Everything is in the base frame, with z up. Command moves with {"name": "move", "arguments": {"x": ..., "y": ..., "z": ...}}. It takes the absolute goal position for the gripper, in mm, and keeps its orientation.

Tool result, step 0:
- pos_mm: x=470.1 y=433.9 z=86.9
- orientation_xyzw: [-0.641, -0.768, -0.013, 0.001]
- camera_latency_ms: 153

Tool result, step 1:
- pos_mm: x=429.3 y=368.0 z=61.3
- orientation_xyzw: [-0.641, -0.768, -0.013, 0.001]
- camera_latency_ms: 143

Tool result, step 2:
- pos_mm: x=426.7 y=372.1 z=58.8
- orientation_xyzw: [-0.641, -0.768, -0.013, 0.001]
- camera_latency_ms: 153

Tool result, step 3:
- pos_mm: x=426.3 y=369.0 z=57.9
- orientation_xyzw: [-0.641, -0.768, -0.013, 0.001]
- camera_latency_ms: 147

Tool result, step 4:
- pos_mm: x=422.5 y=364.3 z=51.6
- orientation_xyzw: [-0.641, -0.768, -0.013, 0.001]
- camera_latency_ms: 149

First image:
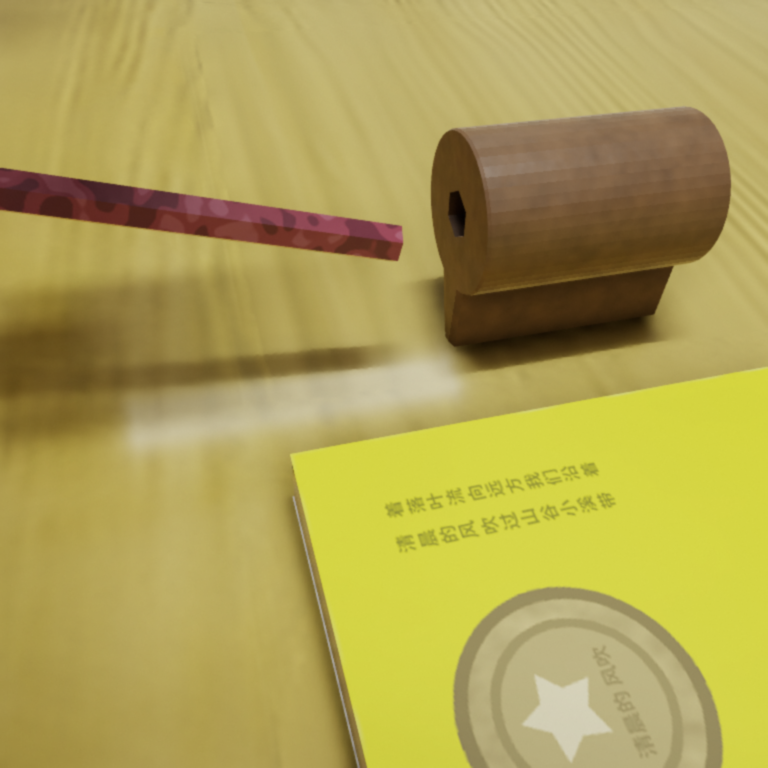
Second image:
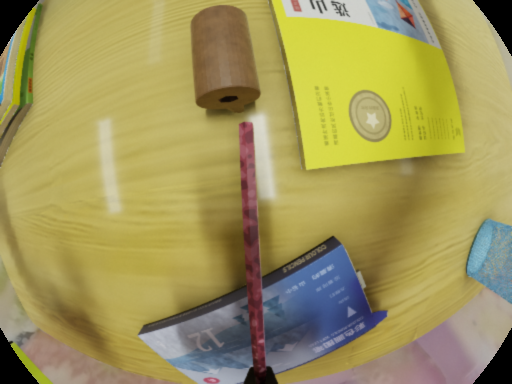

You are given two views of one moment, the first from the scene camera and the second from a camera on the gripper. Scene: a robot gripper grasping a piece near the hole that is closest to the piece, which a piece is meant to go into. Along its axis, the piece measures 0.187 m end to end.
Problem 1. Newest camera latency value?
149 ms
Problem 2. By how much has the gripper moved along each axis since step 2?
x=-4.2 y=-7.8 z=-7.2
